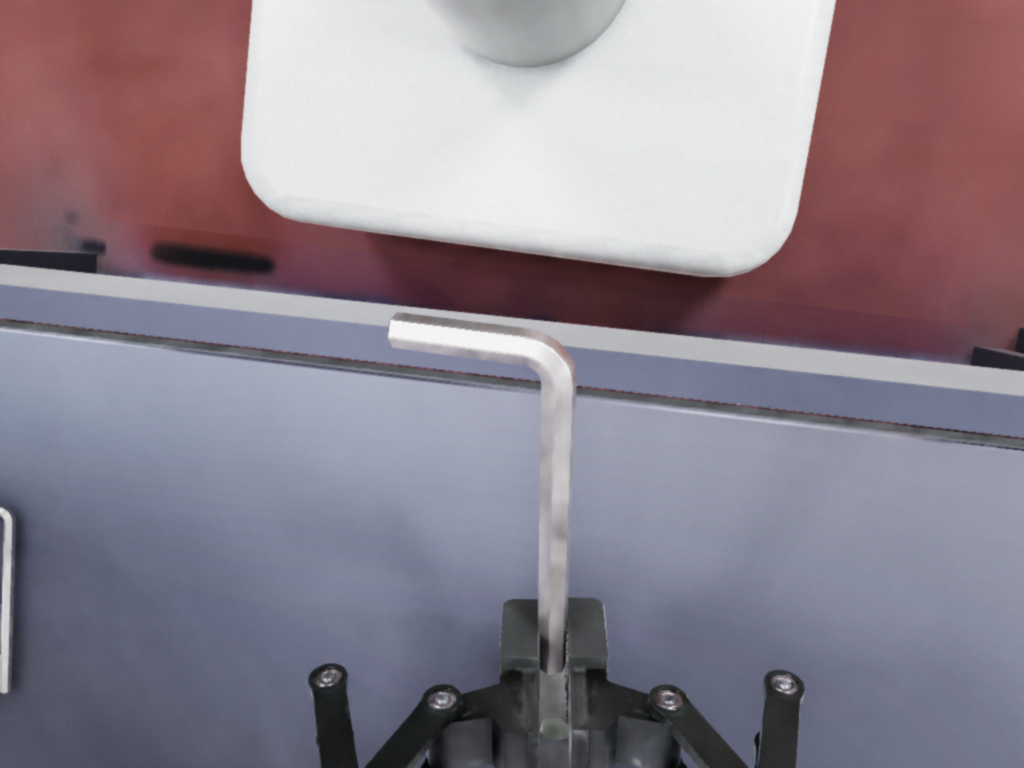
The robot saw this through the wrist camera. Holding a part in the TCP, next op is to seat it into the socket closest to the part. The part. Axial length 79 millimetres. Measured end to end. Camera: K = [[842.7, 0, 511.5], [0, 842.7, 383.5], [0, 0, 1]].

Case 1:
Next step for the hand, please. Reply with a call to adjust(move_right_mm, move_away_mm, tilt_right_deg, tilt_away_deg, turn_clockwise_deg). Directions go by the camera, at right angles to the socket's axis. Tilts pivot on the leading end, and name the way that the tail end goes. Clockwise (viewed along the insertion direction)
adjust(2.3, 4.8, 3, 12, 0)
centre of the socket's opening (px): [555, 729]
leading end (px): [551, 664]
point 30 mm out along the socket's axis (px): [567, 617]
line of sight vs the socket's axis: 48°
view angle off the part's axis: 40°
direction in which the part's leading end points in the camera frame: [0.01, 0.85, 0.53]
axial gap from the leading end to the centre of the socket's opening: 21.3 mm
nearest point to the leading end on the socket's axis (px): [563, 651]
